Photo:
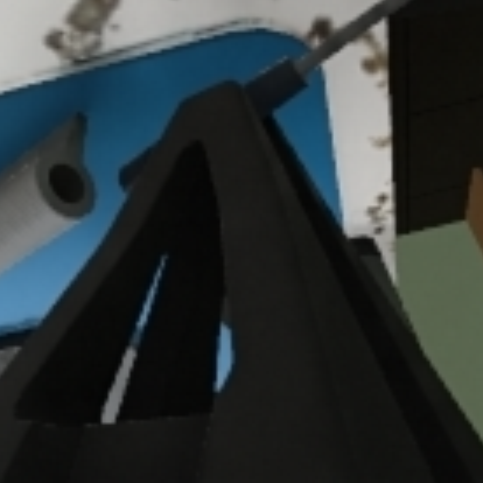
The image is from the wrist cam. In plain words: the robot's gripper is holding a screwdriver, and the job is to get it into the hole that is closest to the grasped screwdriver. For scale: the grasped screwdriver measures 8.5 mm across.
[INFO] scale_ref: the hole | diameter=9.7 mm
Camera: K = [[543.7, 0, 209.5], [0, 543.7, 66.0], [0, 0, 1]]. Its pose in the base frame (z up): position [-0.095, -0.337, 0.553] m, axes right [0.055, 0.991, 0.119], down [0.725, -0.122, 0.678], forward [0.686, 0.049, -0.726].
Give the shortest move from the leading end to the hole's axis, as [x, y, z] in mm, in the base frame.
[-8.3, -6.4, -0.2]

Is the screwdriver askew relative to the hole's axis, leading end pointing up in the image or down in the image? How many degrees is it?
0°

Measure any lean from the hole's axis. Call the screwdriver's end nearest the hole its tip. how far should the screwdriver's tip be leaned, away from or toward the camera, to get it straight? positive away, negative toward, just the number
+5°

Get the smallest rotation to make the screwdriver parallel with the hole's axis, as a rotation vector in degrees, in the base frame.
[3, 2, 3]

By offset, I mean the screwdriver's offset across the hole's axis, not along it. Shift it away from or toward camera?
Toward

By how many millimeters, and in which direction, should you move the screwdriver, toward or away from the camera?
6.9 mm toward the camera

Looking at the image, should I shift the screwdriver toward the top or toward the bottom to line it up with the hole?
Shift it toward the top of the image.

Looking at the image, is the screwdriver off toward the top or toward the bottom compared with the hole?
It's off toward the bottom of the image.

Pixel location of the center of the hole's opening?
(67, 183)

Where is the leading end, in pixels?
(128, 184)

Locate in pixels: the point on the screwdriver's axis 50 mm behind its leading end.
(314, 59)

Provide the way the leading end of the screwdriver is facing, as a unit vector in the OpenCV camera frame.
[-0.77, 0.55, 0.31]

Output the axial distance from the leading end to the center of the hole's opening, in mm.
8.3 mm

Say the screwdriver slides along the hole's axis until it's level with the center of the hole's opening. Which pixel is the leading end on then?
(103, 200)

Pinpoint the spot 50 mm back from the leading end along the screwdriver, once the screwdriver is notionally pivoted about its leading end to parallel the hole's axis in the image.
(311, 62)

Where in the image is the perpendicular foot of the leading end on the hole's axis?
(92, 165)

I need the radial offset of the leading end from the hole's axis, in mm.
10.5 mm

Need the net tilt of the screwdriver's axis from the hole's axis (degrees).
5°
